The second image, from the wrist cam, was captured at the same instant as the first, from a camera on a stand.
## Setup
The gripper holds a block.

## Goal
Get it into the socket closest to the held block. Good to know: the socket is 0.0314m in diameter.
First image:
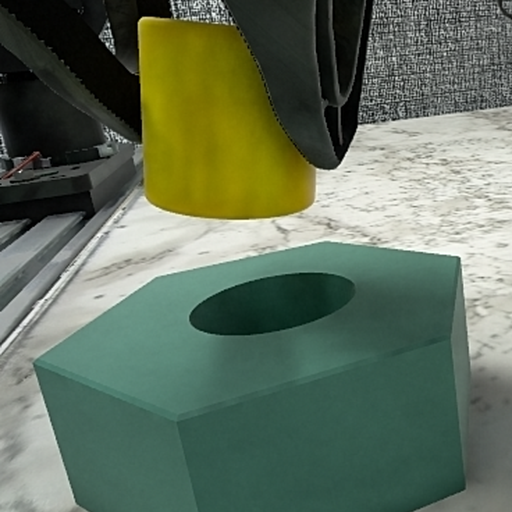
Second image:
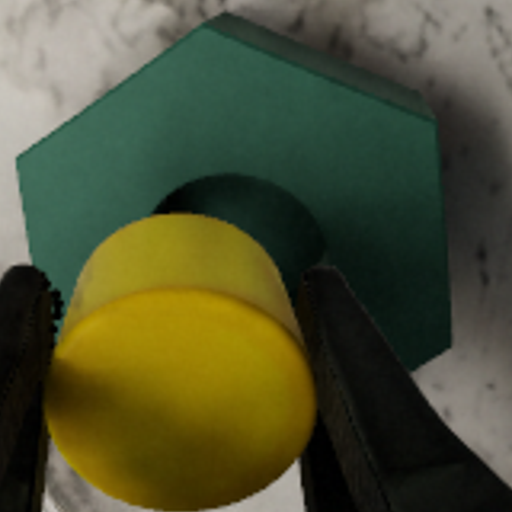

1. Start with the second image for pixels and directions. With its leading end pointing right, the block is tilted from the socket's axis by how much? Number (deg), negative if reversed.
-9
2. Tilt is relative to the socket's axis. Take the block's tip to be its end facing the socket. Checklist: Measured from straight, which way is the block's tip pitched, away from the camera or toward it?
The tip is pitched 5° away from the camera.
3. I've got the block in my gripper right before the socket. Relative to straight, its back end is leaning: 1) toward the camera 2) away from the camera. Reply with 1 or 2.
1
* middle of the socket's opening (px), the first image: (275, 300)
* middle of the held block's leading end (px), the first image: (233, 200)
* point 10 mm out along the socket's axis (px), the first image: (266, 251)
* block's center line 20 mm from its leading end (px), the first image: (233, 90)
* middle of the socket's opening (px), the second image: (231, 263)
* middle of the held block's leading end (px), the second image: (180, 308)
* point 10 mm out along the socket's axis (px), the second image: (223, 286)
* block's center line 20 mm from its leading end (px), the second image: (180, 369)
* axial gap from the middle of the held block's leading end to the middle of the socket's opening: 20.1 mm
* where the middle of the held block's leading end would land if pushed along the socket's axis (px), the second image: (202, 259)
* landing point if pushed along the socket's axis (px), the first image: (252, 300)
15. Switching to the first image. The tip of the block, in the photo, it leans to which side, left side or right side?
left
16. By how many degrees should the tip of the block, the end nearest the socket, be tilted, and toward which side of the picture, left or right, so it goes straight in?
10° to the right
